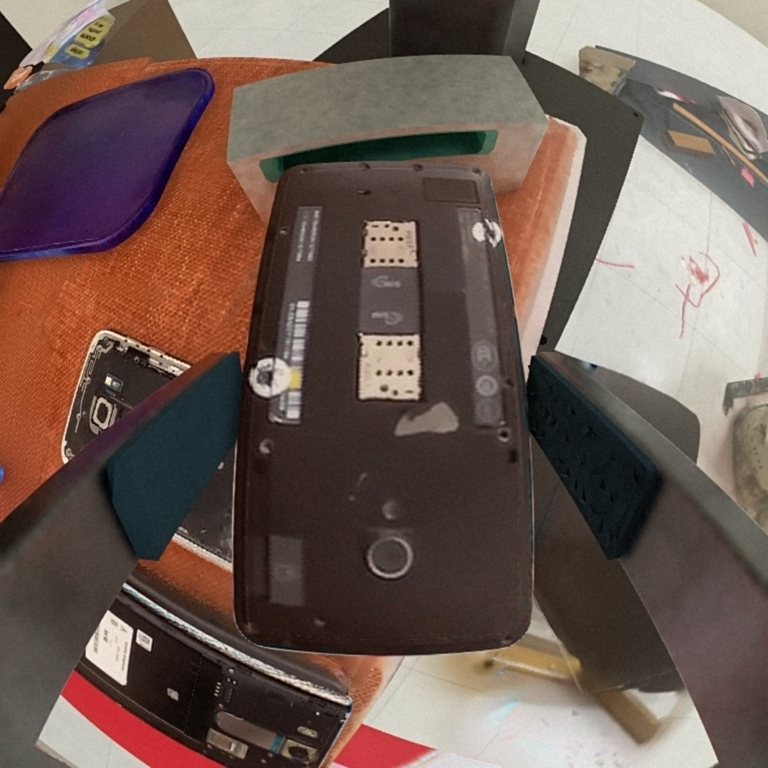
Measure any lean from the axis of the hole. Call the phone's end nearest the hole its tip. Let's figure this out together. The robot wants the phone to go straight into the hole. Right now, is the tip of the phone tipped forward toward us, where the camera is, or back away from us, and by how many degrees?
Back away from us, 10 degrees.
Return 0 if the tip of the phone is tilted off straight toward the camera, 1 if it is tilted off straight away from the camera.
1
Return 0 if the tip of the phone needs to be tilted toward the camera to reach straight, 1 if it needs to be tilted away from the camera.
0
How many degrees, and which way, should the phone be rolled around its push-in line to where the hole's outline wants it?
2° counterclockwise.
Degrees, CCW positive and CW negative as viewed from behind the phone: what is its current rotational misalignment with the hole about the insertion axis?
-2°
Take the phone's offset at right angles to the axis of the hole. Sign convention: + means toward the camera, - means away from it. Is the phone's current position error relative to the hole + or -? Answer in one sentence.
The error is -.
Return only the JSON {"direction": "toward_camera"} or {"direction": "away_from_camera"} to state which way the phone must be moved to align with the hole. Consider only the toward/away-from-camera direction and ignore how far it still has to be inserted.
{"direction": "toward_camera"}
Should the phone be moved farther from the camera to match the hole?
No
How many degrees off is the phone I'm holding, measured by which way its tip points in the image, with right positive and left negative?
8°
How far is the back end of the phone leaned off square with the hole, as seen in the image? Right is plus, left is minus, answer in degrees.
-8°
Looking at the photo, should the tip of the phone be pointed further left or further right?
It should be pointed further left.
